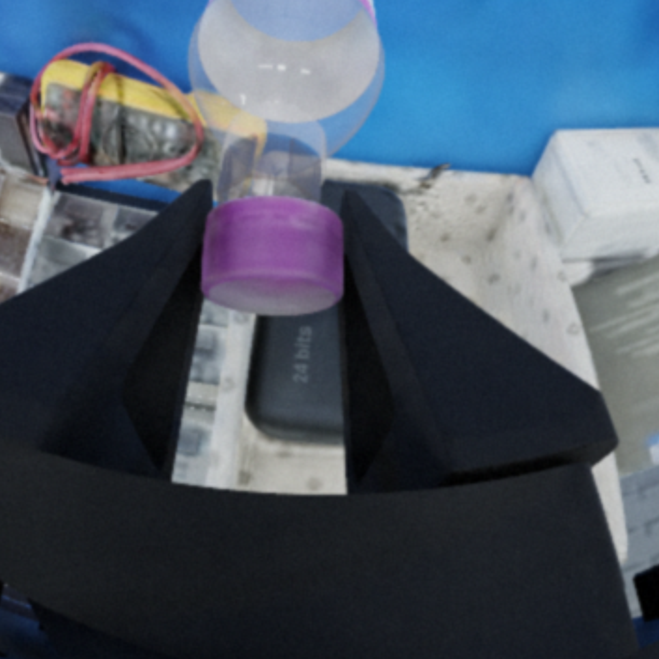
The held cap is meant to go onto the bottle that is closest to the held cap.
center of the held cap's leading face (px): (274, 227)
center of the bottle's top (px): (267, 209)
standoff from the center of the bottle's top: 5.2 mm
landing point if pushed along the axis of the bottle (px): (276, 209)
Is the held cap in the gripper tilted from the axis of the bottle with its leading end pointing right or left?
left
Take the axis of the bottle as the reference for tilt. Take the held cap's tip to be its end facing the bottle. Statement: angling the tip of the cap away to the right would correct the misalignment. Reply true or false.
true
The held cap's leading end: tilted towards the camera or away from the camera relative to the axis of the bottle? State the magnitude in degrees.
towards, 11°
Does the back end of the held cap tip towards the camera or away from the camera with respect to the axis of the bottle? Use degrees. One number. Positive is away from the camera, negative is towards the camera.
+11
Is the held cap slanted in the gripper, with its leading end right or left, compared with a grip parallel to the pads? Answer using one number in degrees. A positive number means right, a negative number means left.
-2
